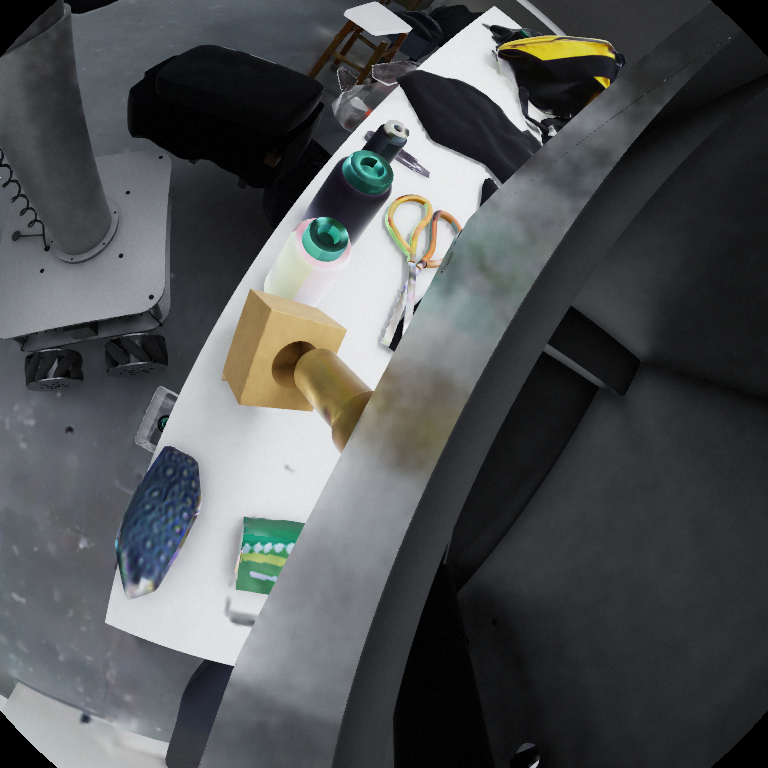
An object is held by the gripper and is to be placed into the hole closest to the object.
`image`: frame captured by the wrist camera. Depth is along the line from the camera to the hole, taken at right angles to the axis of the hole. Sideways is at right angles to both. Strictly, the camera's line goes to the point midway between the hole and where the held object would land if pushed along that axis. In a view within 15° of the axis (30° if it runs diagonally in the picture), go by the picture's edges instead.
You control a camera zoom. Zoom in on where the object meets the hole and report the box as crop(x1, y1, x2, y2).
crop(230, 290, 400, 460)
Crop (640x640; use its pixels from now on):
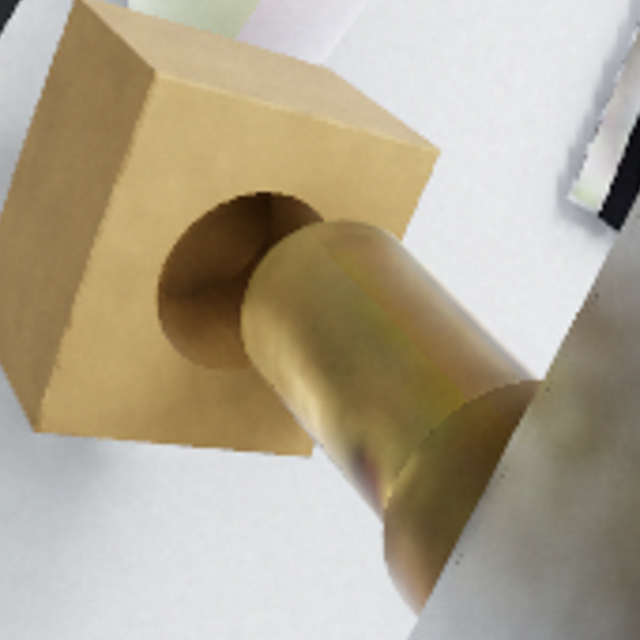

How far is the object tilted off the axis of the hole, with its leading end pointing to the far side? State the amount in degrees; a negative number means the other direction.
11

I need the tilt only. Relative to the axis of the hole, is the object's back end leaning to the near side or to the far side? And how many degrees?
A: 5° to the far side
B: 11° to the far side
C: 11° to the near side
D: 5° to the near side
C

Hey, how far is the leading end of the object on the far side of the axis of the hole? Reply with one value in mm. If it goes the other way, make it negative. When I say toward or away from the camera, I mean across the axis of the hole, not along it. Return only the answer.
8.5

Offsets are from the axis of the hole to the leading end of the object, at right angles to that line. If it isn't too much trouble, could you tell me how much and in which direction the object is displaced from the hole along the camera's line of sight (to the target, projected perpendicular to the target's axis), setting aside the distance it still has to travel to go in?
8.5 mm away from the camera
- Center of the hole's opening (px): [249, 284]
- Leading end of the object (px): [328, 306]
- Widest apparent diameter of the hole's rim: 198 px
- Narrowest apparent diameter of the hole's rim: 158 px
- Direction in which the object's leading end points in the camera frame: [-0.48, -0.40, 0.78]
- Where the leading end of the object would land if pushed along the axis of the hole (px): [306, 282]
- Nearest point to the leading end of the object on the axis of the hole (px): [270, 307]
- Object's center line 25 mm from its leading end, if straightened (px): [399, 378]
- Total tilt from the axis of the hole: 11°
